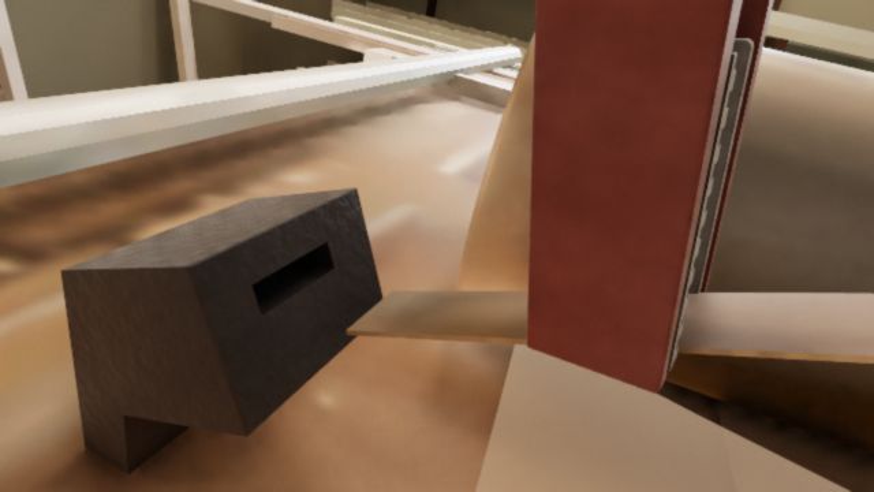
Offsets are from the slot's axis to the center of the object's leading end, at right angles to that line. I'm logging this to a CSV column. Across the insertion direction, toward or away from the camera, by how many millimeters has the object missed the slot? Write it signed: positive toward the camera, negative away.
-7.9
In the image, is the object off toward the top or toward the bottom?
Bottom
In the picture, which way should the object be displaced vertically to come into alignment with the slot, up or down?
Up
